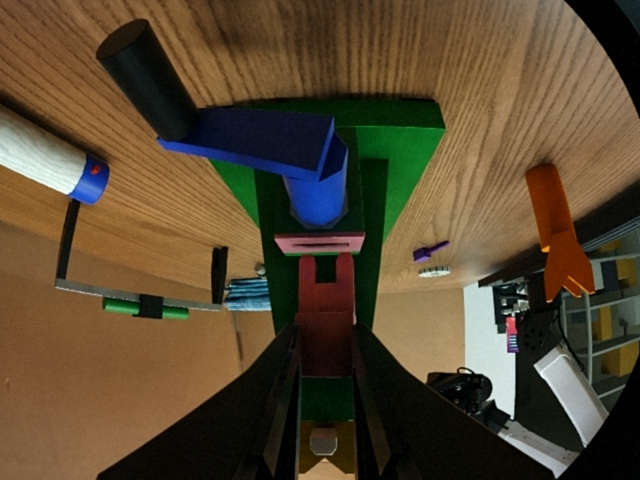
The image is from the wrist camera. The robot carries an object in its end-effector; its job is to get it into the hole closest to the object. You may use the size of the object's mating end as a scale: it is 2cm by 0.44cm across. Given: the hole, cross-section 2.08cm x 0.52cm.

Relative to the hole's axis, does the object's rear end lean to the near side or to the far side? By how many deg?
near side, 5°
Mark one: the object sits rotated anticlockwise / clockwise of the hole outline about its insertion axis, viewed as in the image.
anticlockwise
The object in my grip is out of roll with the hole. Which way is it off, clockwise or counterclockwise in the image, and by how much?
Counterclockwise, by 7°.
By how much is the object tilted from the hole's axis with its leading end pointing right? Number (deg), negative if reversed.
0
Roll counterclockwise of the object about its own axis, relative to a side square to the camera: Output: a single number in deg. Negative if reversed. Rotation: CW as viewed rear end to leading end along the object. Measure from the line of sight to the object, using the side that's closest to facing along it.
8
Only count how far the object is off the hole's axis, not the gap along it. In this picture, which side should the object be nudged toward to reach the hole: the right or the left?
It should be nudged toward the left.
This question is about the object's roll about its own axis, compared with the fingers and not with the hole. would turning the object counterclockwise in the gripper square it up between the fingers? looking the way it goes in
no
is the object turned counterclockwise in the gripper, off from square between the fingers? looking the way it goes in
yes
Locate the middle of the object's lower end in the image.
[326, 254]
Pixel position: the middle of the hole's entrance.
[320, 245]
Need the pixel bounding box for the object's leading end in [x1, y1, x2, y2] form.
[300, 250, 352, 256]
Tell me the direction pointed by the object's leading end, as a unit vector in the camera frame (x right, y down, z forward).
[0.00, -0.93, 0.36]
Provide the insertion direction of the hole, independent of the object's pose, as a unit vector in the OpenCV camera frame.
[-0.01, -0.96, 0.28]
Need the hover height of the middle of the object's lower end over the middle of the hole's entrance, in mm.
3 mm
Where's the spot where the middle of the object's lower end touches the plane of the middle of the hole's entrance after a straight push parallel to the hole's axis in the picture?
[326, 245]
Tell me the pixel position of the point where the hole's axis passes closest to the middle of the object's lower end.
[320, 253]
